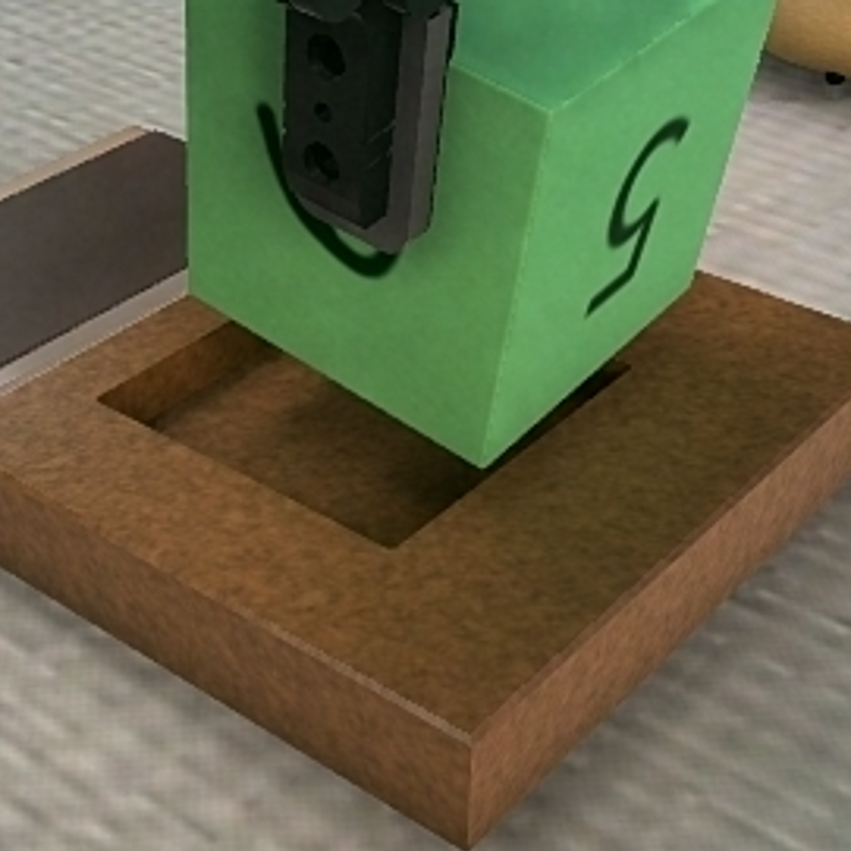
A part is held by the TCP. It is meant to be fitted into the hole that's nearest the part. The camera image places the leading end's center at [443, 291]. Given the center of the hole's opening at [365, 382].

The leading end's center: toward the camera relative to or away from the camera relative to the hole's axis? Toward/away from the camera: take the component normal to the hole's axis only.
Away
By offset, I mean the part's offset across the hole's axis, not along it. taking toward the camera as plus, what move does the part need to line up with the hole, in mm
+11.2 mm
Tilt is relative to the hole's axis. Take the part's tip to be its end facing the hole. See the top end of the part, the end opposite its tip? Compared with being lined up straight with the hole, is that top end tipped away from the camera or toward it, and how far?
Toward the camera, 9 degrees.
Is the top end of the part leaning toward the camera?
Yes
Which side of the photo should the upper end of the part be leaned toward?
The left.
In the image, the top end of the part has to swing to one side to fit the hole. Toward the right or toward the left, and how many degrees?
Toward the left, 5°
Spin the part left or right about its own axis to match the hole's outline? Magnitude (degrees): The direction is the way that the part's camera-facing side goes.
Left, 2°
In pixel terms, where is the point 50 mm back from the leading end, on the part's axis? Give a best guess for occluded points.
[481, 34]
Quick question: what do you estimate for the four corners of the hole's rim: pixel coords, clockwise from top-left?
[93, 399], [345, 253], [634, 366], [392, 550]
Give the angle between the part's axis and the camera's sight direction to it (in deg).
52°
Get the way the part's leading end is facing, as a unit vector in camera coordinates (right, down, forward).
[-0.07, 0.63, 0.77]
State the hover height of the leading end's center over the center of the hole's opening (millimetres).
12.2 mm
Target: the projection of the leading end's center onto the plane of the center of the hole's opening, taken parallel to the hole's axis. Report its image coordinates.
[441, 350]
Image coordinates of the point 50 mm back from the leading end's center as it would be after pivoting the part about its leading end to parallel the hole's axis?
[450, 11]
